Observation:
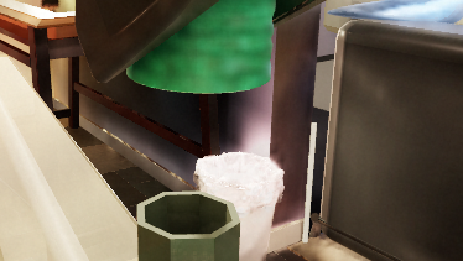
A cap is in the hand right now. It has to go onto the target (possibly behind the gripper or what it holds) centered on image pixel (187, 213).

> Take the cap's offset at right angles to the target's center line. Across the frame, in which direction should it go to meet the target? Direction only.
left
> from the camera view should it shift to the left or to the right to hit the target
to the left
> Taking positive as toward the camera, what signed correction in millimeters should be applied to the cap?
+2.8 mm
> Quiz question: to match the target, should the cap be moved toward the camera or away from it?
Toward it
